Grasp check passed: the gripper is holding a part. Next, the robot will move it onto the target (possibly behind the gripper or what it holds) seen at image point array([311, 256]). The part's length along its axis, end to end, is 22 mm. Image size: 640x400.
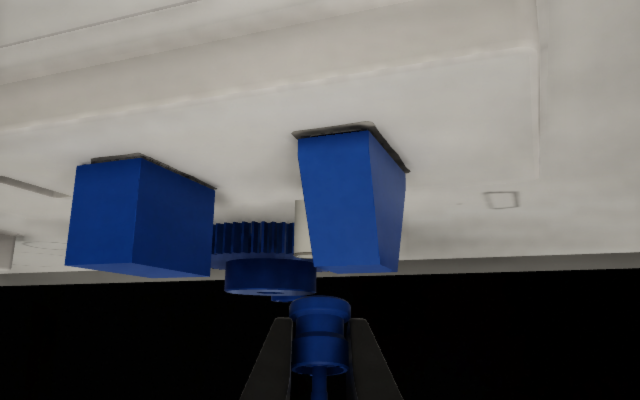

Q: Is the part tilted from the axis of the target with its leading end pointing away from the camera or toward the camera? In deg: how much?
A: Away, 15°

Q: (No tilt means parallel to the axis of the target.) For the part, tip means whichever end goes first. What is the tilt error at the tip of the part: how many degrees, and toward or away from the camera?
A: 15° away from the camera

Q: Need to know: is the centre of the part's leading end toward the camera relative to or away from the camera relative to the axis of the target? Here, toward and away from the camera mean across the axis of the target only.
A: Away

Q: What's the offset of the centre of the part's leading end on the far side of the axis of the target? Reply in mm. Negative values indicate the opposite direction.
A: 3.5

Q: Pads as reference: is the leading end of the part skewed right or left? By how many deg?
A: 0°

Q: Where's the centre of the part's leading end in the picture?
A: (320, 304)

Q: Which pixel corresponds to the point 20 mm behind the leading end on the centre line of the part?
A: (319, 393)

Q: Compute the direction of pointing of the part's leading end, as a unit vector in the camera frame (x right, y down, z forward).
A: [0.01, -0.87, 0.48]

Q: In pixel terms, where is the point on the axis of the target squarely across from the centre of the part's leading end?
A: (310, 303)

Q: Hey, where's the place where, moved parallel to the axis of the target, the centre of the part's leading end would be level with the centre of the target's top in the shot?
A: (320, 258)

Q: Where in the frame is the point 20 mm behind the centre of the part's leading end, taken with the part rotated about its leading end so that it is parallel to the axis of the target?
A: (318, 393)

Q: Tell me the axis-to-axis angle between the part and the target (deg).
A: 15°
